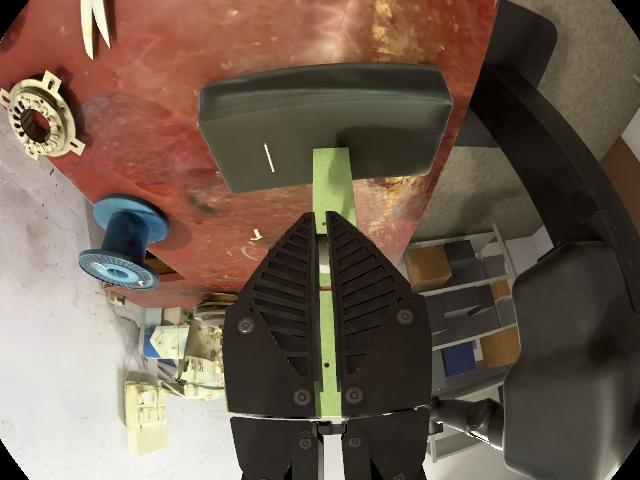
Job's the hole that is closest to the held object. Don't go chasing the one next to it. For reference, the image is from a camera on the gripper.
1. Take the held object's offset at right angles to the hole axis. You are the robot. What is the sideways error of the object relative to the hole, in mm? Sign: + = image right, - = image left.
+1 mm
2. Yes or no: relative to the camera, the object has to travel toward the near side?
Yes
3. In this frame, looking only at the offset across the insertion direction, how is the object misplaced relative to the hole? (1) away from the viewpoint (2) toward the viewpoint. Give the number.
1
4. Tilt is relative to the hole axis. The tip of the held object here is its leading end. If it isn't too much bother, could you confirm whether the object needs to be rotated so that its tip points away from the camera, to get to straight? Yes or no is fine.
Yes
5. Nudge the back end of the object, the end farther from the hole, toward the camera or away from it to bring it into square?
Toward the camera
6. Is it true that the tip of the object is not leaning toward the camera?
No
